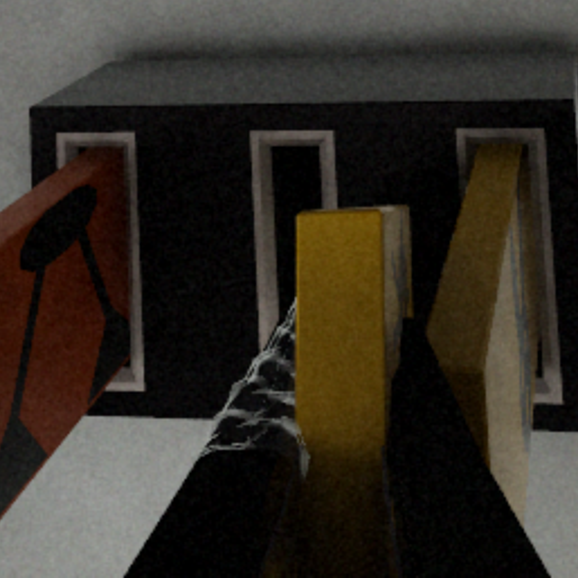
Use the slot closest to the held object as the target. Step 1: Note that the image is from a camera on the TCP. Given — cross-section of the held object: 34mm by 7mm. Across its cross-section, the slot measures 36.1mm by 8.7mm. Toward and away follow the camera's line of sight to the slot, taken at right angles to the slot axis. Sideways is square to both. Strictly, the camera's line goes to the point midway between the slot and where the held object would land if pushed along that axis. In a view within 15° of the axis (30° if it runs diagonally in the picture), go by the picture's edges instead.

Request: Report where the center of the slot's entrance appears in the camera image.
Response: [297, 262]
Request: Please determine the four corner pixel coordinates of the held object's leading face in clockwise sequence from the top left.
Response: [365, 206], [409, 205], [417, 462], [369, 464]
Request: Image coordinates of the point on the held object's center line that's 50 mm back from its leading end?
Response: [372, 378]
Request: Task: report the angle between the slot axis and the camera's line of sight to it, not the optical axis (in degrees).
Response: 27°
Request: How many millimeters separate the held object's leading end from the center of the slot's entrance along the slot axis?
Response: 7.5 mm
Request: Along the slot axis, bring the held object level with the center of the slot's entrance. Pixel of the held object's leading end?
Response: [398, 305]
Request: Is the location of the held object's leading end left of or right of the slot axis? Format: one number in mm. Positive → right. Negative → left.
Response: 17.3
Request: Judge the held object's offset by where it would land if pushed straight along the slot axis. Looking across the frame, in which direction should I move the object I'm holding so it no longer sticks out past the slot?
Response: To the left.
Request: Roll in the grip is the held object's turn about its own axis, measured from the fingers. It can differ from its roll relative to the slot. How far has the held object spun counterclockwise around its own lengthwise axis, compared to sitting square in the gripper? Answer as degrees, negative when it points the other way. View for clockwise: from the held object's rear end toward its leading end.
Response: 1
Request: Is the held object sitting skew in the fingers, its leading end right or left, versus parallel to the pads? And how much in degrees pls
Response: 0°
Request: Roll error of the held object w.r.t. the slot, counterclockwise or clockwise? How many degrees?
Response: 0°
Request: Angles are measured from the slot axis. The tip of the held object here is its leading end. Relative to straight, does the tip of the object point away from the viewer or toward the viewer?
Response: away
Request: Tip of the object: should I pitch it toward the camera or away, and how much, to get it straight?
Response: Toward, 22°
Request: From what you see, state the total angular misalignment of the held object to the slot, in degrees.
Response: 22°
